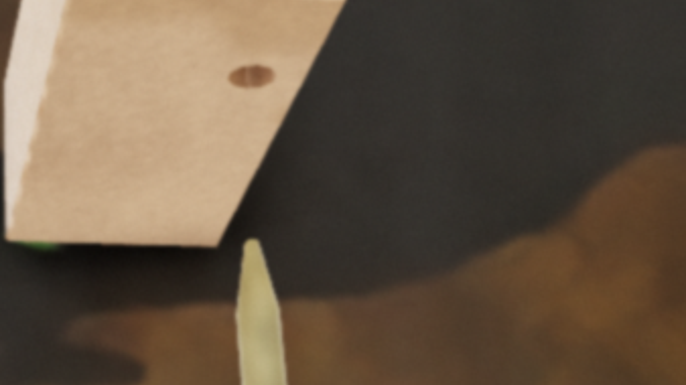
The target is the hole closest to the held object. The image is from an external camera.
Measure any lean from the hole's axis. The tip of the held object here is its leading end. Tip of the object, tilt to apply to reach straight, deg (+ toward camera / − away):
13.6°
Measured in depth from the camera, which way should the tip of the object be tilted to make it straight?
Toward the camera
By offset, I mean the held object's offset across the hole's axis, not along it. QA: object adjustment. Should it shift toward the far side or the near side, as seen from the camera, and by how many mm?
Far side, 6 mm
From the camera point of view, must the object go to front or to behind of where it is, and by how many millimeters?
To behind, 6 mm
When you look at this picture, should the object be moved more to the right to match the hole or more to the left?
right
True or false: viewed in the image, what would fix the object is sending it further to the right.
True
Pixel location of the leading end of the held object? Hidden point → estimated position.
(251, 243)
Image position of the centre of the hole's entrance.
(252, 76)
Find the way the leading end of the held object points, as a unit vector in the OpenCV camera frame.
[-0.07, -0.78, 0.62]
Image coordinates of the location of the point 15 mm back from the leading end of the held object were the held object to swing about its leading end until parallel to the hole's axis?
(259, 341)
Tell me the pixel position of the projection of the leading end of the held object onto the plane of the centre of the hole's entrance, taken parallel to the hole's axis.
(237, 59)
